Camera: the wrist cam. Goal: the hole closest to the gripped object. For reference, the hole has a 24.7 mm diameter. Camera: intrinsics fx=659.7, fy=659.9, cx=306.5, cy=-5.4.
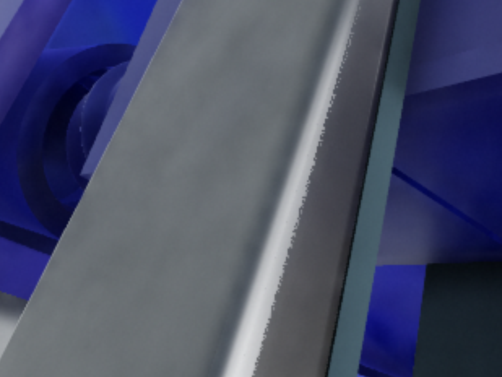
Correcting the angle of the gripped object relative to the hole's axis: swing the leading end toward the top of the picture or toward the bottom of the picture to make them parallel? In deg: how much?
11° up
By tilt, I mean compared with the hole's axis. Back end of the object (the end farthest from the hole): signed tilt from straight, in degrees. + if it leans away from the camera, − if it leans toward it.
-3°
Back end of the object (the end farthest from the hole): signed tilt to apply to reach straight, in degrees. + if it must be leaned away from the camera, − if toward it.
3°
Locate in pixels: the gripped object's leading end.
(125, 144)
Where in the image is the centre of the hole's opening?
(117, 143)
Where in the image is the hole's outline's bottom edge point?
(103, 224)
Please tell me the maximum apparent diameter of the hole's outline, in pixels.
161
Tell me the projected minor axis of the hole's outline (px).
136
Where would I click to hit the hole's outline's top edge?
(130, 66)
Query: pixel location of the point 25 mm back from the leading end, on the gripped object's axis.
(219, 117)
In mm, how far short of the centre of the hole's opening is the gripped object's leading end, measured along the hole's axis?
3.2 mm
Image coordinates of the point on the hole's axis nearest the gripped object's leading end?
(127, 144)
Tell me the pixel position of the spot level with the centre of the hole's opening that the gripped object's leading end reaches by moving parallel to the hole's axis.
(115, 143)
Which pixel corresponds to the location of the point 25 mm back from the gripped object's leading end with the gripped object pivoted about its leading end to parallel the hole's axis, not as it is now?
(225, 154)
